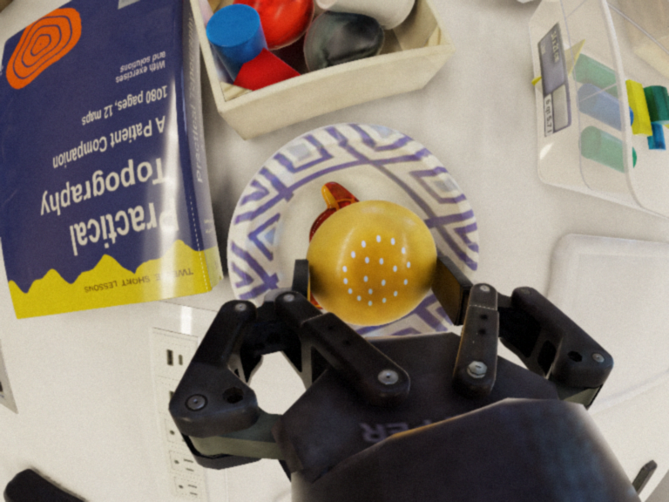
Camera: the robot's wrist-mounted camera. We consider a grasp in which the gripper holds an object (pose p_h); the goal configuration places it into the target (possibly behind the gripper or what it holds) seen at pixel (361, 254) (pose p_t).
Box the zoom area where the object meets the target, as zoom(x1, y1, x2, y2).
zoom(100, 0, 510, 410)
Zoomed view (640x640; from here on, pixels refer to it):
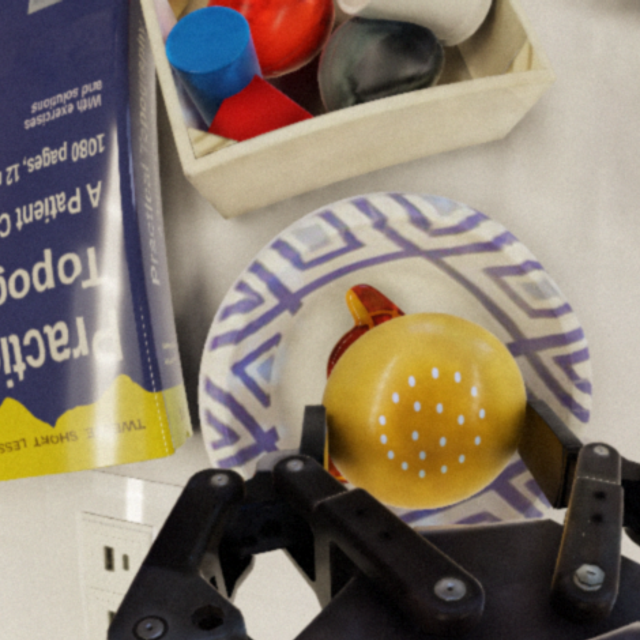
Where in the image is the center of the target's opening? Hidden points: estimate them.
(408, 397)
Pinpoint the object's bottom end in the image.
(425, 415)
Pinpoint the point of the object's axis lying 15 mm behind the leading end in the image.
(434, 432)
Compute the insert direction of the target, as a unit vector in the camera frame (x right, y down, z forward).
[-0.07, -0.12, 0.99]
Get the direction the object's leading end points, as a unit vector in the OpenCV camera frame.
[-0.07, -0.33, 0.94]
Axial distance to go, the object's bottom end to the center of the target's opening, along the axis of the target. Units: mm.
Hard to tell from nearly end-on: probably 4 to 23 mm. A side view would settle it.
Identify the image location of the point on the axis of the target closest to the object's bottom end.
(411, 400)
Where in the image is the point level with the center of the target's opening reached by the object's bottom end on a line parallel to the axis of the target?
(421, 411)
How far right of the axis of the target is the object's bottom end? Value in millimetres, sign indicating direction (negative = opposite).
4.9
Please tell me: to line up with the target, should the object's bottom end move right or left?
left
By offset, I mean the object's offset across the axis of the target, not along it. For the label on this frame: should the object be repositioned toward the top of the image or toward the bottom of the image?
Top
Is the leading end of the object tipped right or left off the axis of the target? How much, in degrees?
0°
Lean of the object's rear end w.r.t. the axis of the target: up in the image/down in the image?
down
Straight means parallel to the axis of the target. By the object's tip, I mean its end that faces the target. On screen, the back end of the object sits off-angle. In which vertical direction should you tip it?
Up
